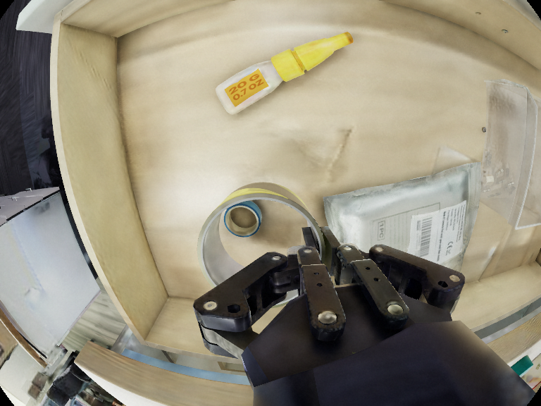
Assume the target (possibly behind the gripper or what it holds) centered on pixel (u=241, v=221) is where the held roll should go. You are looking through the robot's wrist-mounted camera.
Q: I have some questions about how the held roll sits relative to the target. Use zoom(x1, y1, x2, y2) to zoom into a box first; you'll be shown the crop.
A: zoom(170, 130, 350, 310)
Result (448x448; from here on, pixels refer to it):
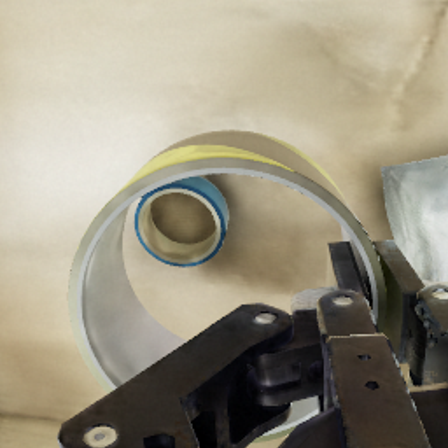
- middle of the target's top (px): [178, 227]
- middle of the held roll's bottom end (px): [232, 252]
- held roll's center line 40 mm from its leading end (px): [227, 299]
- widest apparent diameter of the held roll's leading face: 243 px
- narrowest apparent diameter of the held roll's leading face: 228 px
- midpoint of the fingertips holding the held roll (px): [358, 270]
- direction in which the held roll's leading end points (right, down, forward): [0.00, -0.21, 0.98]
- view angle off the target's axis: 29°
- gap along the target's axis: 9.9 mm
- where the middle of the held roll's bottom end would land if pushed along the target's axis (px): [234, 239]
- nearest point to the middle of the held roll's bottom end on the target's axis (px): [173, 239]
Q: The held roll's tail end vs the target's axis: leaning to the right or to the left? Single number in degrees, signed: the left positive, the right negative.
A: -1
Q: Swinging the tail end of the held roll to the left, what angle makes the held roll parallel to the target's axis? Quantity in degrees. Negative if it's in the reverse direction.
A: 1
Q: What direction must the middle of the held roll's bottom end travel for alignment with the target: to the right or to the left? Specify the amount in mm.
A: left, 21.0 mm
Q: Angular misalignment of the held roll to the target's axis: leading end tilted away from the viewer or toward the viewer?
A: away
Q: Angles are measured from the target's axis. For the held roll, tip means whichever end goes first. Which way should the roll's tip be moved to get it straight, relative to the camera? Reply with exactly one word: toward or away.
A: toward
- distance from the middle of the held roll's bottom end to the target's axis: 21.1 mm
